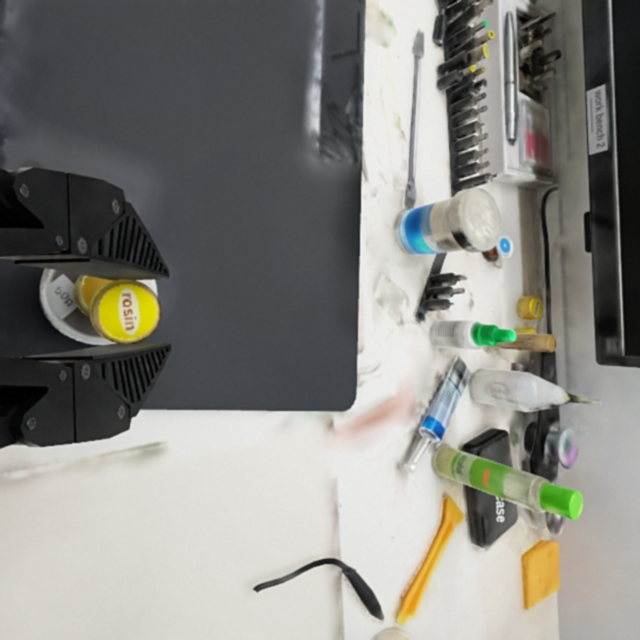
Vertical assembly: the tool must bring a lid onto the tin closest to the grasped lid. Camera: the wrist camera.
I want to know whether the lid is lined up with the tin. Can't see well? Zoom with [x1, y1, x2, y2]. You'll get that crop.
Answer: [10, 220, 180, 390]
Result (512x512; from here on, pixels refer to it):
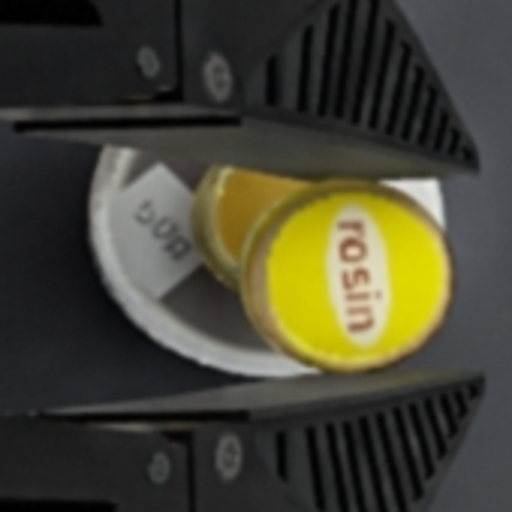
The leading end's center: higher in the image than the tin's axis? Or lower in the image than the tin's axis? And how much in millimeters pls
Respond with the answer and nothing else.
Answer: Lower, 11 mm
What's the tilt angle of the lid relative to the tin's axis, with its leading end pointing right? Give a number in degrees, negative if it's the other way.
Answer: -1
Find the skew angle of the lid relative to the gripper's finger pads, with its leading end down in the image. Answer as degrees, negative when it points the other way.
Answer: 0
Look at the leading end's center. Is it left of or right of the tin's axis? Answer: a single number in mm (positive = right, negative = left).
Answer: 3
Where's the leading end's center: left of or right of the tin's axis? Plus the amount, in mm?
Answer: Right, 3 mm
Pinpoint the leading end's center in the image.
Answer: (345, 276)
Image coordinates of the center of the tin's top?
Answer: (296, 217)
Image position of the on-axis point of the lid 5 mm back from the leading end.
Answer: (353, 276)
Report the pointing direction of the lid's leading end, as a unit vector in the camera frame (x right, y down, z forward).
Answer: [-0.58, 0.00, 0.81]
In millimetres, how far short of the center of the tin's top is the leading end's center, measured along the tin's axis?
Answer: Unclear when looking along the axis: roughly 7 to 34 mm. A side view would help.
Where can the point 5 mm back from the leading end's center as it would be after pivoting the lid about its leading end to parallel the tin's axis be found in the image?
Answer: (352, 276)
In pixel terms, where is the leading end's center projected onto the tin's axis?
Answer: (326, 206)
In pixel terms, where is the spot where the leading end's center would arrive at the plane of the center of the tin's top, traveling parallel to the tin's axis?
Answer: (314, 280)
